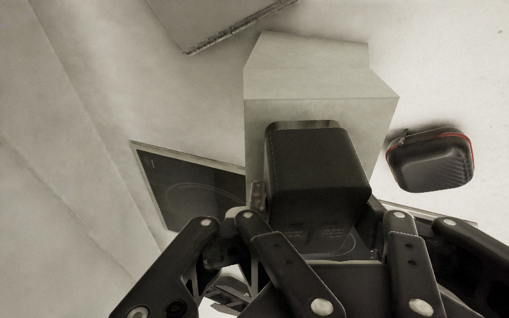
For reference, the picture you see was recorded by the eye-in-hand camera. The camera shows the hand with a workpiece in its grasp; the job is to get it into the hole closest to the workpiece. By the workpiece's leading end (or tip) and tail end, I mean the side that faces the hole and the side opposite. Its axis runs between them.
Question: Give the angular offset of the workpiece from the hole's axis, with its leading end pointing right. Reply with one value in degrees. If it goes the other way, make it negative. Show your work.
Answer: Leading end at x=300, y=170
30 mm back along its center line: x=308, y=211
If it were straight, that would be at x=309, y=205
The difference has a component of 1.9 px left
At about 1.78 px/mm, that's 1.9 / 1.78 = 1.1 mm
Its tail end leans asin(1.1 / 30) = 2° that way, so its leading end points right
So: 2
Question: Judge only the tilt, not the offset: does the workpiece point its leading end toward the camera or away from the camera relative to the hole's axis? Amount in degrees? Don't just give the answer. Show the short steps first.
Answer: If it were straight, the workpiece would be seen about 42° from end-on
It's seen about 52° from end-on
Its tail end leans 52 - 42 = 10° away from the camera, so its leading end points toward the camera
So: Toward, 10°
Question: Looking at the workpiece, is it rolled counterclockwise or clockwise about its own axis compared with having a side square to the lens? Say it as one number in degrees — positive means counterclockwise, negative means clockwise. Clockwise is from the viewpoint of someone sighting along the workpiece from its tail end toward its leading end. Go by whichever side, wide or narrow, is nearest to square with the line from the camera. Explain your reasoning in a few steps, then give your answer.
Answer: Across its leading end, its midline runs from x=263, y=172 to x=336, y=169
Square to the camera, that would run from x=264, y=178 to x=337, y=163
So it's rolled about 14° clockwise
So: -14
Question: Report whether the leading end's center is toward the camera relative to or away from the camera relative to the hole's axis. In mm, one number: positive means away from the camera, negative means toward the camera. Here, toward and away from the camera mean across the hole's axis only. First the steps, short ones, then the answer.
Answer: Leading end at x=300, y=170, hole at x=298, y=167
Gap along the axis ≈ 12.6 mm
Pushed straight in, it lands at x=296, y=158
Its miss has a component of 8.9 px toward the camera
Scale that way ≈ 1.09 px/mm
Offset = 8.9 / 1.09 = 8.2 mm
So: -8.2
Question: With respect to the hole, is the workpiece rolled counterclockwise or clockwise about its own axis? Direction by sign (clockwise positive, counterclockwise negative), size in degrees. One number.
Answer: -1
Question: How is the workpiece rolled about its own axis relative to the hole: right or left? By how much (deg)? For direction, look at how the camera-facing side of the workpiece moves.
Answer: Left, 1°
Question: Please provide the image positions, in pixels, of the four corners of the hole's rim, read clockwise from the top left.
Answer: x=265, y=120, x=344, y=119, x=324, y=203, x=262, y=205
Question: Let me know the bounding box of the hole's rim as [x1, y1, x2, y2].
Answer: [262, 119, 344, 205]
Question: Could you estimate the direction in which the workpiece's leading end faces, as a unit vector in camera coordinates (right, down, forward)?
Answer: [-0.05, -0.75, 0.66]
